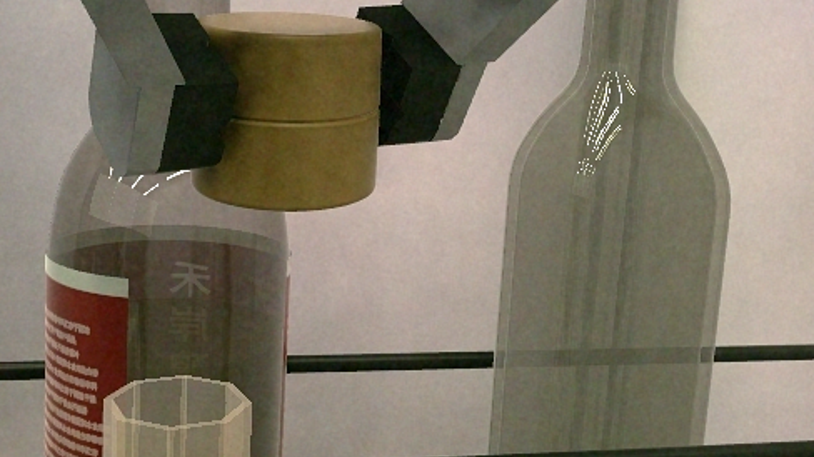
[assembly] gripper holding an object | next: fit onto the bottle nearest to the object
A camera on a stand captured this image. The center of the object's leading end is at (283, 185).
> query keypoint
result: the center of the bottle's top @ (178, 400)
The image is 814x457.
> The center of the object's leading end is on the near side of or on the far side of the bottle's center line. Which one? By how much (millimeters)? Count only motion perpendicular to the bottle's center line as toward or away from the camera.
far side, 0.1 mm
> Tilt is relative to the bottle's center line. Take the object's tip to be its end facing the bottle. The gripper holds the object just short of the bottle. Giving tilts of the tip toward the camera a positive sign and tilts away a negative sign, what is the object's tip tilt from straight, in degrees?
-7°
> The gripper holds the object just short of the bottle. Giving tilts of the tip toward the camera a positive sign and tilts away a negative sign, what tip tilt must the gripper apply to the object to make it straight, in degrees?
+7°
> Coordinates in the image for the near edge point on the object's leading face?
(287, 213)
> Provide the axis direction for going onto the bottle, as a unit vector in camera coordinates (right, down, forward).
[-0.05, 0.99, 0.16]
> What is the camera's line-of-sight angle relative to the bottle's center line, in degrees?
68 deg
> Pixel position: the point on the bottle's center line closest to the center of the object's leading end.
(183, 181)
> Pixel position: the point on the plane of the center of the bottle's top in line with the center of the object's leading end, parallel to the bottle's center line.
(274, 401)
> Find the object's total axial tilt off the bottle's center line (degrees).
7 deg
